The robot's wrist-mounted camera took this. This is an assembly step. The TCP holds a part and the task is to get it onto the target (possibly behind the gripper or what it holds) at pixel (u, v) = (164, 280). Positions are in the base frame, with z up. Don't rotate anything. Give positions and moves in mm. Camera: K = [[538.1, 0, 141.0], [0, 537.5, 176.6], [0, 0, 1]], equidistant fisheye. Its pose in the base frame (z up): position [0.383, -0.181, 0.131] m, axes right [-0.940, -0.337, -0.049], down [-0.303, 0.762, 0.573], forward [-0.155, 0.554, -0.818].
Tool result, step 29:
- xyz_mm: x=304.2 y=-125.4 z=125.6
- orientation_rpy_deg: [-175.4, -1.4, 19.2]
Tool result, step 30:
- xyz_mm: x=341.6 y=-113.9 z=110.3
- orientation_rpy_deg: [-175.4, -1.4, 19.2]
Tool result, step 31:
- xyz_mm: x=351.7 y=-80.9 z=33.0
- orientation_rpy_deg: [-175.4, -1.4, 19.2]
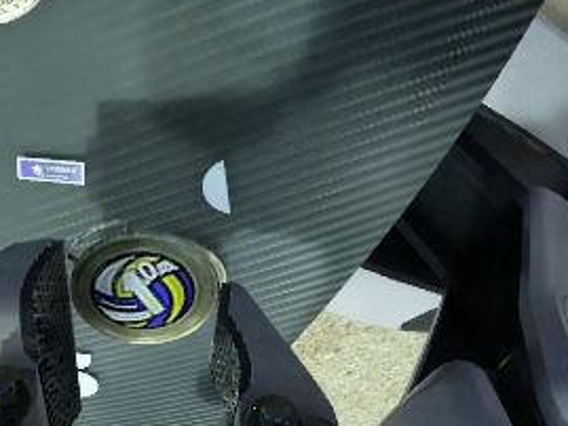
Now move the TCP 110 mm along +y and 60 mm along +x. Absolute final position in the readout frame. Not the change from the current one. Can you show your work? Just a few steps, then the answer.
Now at x=351.7 y=-80.9 z=33.0
Move by x=60.0 y=110.0 z=0.0
x: 351.7 + 60.0 = 411.7
y: -80.9 + 110.0 = 29.1
z: 33.0 + 0.0 = 33.0
Final answer: x=411.7 y=29.1 z=33.0
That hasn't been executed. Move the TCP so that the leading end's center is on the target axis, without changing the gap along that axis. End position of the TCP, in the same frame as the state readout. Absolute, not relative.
x=335.4 y=-55.3 z=33.0
